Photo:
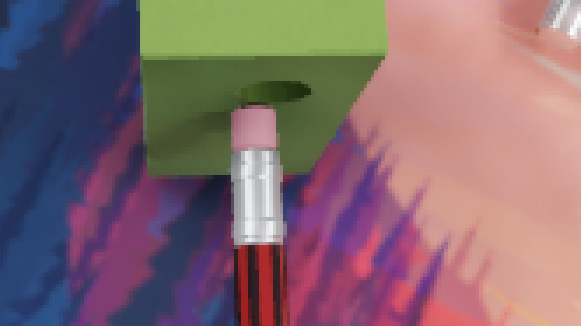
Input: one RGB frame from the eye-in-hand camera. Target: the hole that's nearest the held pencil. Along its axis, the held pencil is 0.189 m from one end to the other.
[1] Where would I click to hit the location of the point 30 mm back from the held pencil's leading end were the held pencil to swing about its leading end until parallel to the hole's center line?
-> (262,297)
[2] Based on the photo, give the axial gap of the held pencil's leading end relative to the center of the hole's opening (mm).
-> 1 mm
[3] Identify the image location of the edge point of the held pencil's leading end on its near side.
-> (253,104)
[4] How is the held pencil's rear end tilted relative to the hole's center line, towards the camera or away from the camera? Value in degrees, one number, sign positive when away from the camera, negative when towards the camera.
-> 3
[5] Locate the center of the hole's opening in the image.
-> (274,92)
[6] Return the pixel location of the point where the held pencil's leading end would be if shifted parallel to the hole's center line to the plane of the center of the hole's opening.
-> (253,104)
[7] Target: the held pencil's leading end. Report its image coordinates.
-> (253,109)
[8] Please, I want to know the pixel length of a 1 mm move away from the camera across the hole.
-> 1.9
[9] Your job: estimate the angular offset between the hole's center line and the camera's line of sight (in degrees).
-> 73°
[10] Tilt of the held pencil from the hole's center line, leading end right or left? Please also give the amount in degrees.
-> 0°
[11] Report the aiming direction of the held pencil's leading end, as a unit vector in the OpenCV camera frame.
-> [-0.04, -0.98, 0.20]
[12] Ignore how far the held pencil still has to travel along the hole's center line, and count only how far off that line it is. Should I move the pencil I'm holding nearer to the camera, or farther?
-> I should move it nearer.
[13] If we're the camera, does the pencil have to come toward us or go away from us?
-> toward us
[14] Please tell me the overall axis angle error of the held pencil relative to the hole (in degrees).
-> 3°
